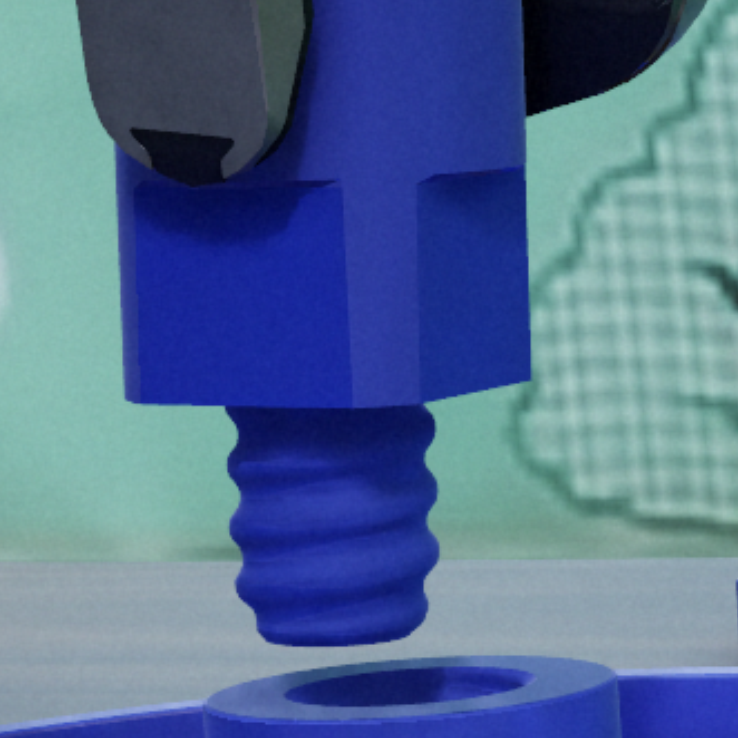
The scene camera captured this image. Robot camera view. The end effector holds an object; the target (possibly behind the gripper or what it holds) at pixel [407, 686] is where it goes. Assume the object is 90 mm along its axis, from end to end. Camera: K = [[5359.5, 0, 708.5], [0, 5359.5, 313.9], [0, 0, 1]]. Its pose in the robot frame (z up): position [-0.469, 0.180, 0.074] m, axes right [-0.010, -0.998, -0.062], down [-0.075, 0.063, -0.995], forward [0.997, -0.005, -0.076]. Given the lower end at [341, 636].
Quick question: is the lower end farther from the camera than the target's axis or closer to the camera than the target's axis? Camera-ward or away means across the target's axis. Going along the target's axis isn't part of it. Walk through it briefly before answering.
Lower end at [341, 636], target at [407, 686]
Gap along the axis ≈ 5.2 mm
Pushed straight in, it lands at [344, 685]
Its miss has a component of 5.1 px farther from the camera
Scale that way ≈ 1.34 px/mm
Offset = 5.1 / 1.34 = 3.8 mm
=> farther
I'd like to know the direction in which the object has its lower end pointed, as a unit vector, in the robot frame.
[0.01, 0.03, -1.00]
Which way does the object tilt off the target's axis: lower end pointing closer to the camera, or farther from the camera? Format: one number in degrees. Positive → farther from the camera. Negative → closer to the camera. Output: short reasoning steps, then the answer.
If it were straight, the object would be seen about 82° from end-on
It's seen about 82° from end-on
Its top leans 82 - 82 = 0°
=> 0
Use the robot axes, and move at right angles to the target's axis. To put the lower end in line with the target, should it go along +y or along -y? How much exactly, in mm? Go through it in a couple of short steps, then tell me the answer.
Move right ≈ 6.6 mm, along [0.06, -1.00, 0.00]
Move farther from the camera ≈ -3.8 mm, along [1.00, 0.06, 0.00]
y: 6.6 × -1.0 + -3.8 × 0.06 = -6.8 mm
=> -y, 6.8 mm
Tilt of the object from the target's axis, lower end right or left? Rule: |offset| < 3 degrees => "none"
none
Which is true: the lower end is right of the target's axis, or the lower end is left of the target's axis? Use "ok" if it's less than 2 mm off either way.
left
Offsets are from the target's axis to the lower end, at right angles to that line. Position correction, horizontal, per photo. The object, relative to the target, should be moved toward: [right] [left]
Right
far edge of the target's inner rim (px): [405, 669]
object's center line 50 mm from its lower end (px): [324, 162]
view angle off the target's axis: 82 degrees
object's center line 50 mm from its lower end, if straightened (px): [309, 163]
